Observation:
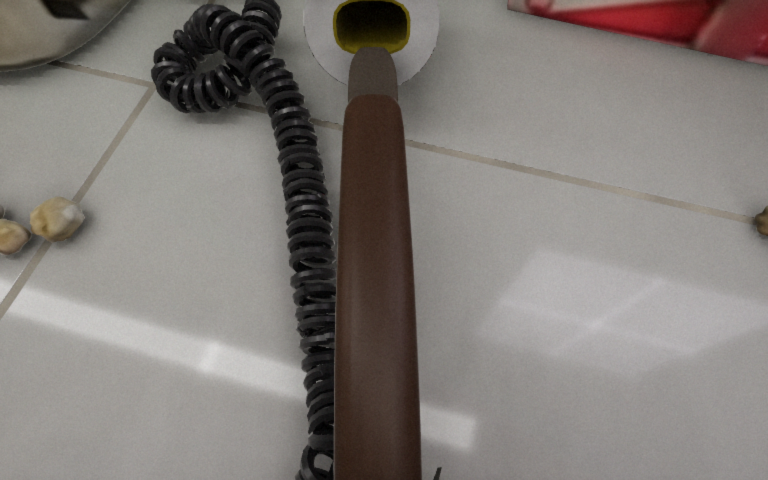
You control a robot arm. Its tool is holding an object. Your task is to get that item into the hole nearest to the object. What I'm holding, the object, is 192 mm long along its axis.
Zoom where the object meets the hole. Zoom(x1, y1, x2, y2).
zoom(270, 0, 510, 240)
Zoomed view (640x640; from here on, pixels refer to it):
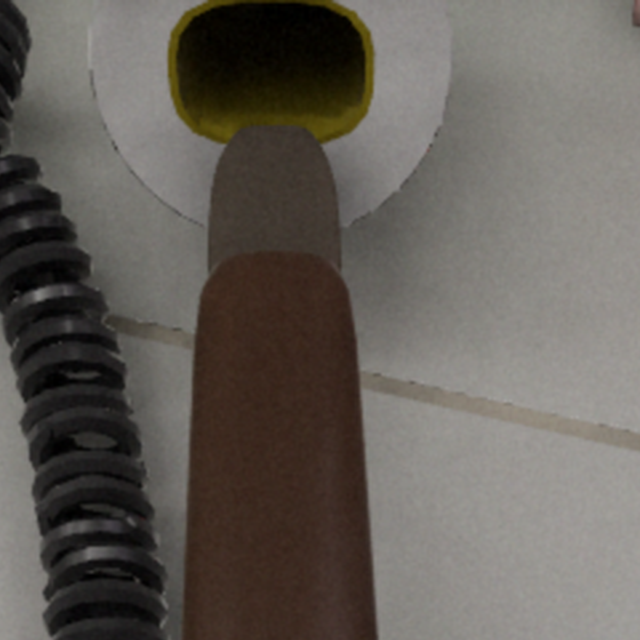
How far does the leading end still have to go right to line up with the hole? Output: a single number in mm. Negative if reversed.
0
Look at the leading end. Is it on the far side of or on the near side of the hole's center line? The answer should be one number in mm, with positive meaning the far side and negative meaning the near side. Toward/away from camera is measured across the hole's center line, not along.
4
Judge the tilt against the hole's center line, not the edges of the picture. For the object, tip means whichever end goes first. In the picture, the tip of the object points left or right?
left
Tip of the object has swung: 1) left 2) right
1
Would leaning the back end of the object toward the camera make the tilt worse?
No
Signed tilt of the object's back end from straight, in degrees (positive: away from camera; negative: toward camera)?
+18.7°
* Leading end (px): [272, 128]
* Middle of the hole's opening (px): [271, 74]
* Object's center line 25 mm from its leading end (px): [274, 292]
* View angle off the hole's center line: 21.1°
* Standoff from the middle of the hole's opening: 6 mm
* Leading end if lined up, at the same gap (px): [270, 93]
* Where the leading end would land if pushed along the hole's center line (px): [273, 108]
